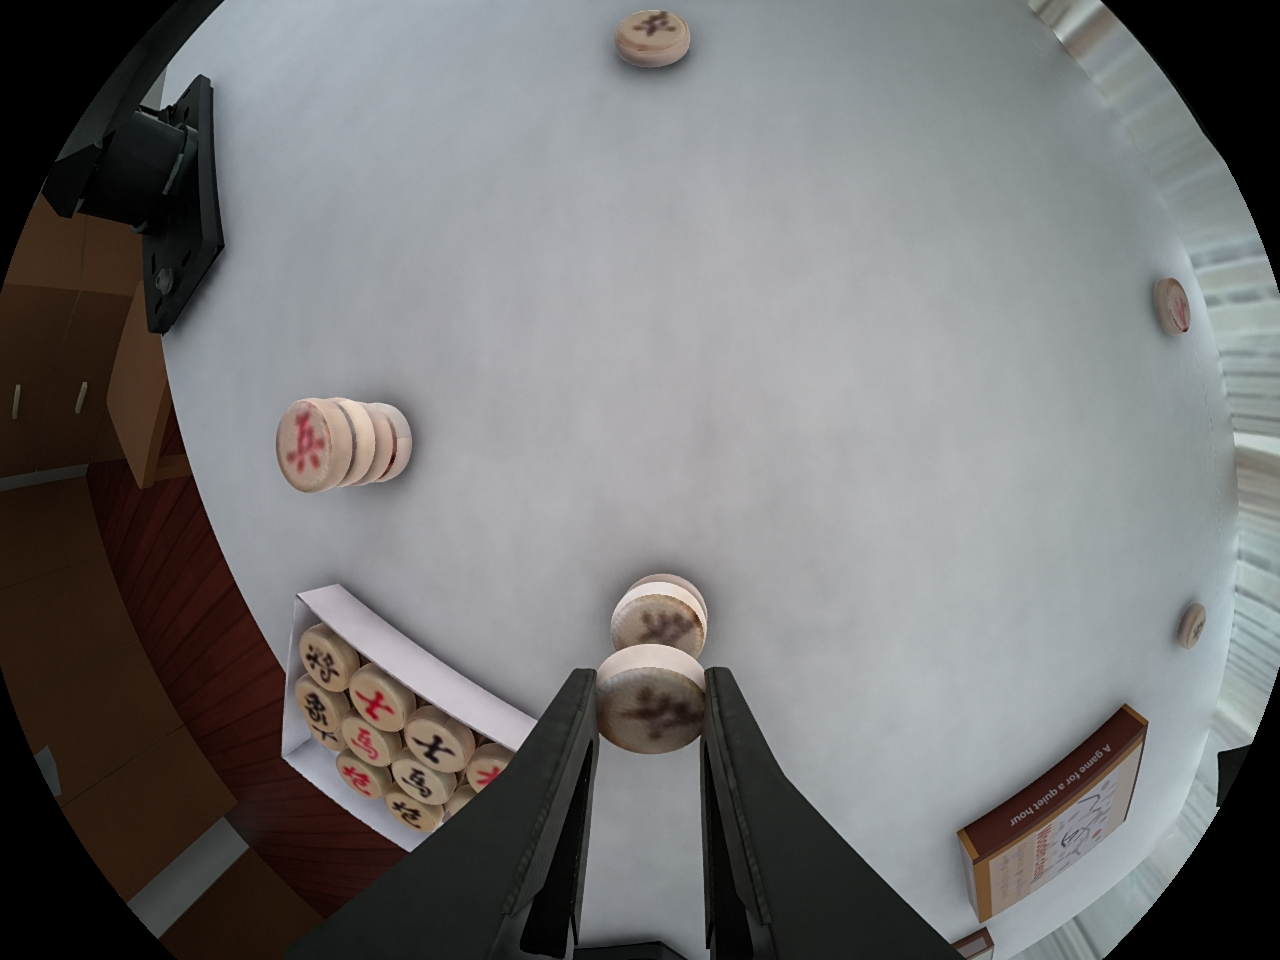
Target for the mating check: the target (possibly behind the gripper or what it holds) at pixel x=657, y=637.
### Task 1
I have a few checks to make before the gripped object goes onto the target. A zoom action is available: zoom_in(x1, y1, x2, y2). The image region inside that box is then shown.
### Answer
zoom_in(520, 560, 740, 780)
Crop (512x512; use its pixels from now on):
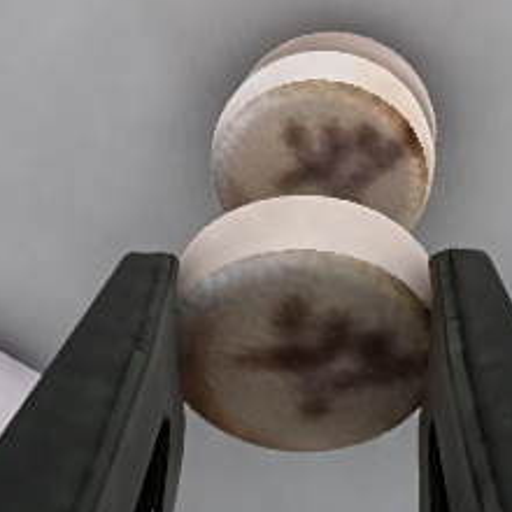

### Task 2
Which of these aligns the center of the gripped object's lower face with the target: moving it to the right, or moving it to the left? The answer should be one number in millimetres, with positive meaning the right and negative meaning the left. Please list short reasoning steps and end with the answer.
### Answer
Leading end at (305, 298), target at (319, 179)
Gap along the axis ≈ 22.7 mm
Pushed straight on, it lands at (321, 192)
Its miss has a component of 3.7 px to the right
Scale that way ≈ 8.59 px/mm
Offset = 3.7 / 8.59 = 0.4 mm
Answer: -0.4

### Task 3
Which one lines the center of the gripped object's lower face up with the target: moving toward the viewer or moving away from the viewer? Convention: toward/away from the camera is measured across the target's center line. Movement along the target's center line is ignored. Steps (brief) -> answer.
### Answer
Leading end at (305, 298), target at (319, 179)
Gap along the axis ≈ 22.7 mm
Pushed straight on, it lands at (321, 192)
Its miss has a component of 12.5 px away from the viewer
Scale that way ≈ 7.47 px/mm
Offset = 12.5 / 7.47 = 1.7 mm
Answer: Toward

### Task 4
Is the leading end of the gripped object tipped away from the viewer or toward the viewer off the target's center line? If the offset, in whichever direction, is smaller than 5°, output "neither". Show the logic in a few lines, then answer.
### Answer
Leading end at (305, 298)
10 mm back along its center line: (302, 363)
If it were straight, that would be at (296, 357)
The difference has a component of 5.0 px away from the viewer
At about 8.56 px/mm, that's 5.0 / 8.56 = 0.6 mm
Its tail end leans asin(0.6 / 10) = 3° that way, so its leading end points toward the viewer
Answer: neither

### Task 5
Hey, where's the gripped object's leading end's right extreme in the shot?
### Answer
(437, 309)

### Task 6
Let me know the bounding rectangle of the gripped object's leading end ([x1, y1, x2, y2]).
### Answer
[172, 187, 438, 393]

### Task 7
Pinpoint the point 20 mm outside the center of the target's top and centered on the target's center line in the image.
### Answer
(305, 269)
